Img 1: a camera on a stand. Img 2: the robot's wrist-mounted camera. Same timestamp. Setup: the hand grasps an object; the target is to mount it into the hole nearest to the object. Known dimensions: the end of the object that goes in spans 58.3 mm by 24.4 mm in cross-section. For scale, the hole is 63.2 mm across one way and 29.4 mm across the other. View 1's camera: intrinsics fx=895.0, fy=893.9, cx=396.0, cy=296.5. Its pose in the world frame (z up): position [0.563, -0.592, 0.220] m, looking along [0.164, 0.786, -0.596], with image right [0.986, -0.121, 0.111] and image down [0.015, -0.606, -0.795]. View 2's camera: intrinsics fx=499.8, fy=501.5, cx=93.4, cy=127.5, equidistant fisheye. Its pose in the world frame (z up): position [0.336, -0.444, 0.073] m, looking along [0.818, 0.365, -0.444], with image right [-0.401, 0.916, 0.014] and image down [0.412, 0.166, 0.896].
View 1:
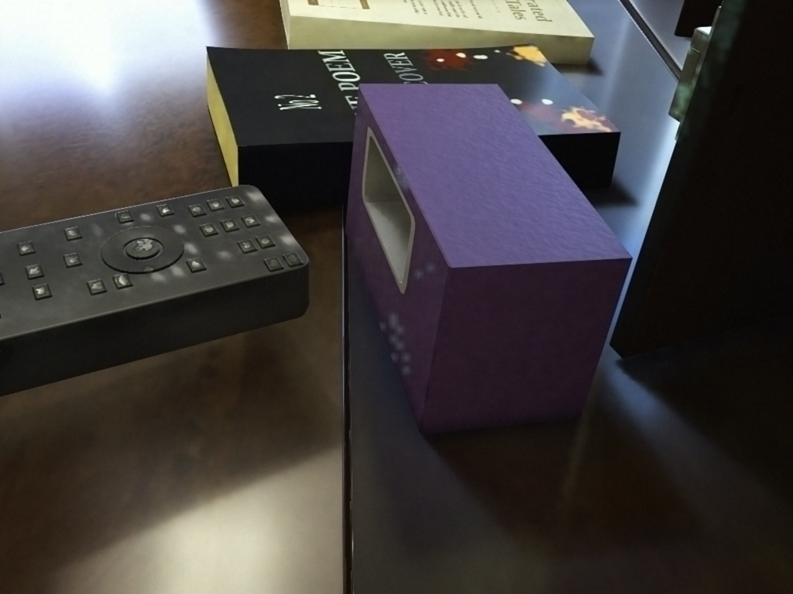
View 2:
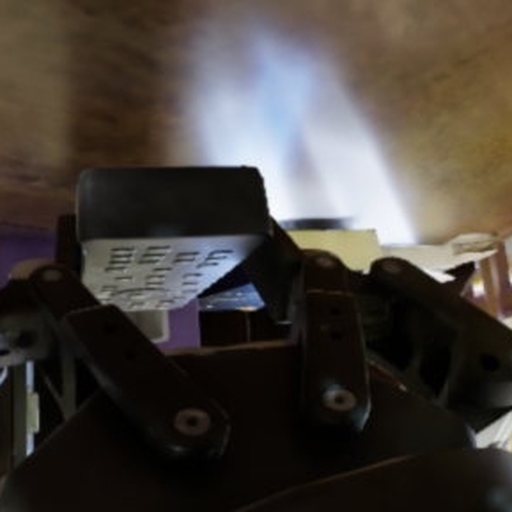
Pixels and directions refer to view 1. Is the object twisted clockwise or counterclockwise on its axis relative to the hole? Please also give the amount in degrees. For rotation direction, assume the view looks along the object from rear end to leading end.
0 deg
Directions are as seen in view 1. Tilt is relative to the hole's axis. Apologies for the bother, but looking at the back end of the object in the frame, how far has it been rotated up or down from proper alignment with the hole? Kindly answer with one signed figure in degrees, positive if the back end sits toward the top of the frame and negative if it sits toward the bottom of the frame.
-10°
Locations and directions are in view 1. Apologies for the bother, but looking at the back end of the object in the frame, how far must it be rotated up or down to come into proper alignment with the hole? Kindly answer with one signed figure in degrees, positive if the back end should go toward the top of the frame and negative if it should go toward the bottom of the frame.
+10°
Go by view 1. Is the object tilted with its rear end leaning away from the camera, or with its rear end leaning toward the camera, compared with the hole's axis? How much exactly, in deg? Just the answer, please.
9 deg toward
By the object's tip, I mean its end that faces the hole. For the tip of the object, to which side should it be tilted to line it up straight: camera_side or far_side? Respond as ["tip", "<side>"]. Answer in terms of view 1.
["tip", "camera_side"]
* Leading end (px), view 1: [283, 245]
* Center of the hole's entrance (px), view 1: [385, 207]
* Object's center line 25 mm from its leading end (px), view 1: [216, 261]
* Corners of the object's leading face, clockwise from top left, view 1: [256, 183], [312, 261], [312, 312], [258, 232]
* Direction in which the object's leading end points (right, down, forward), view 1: [0.89, -0.24, 0.40]
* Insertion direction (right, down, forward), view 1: [0.96, -0.06, 0.26]
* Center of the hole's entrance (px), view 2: [114, 317]
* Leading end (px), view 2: [125, 290]
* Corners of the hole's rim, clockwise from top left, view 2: [63, 292], [161, 293], [163, 339], [63, 340]
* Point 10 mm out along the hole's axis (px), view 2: [119, 315]
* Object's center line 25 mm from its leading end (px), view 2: [131, 281]
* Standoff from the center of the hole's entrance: 39 mm
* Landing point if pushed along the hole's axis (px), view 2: [103, 299]
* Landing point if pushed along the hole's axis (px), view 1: [386, 241]
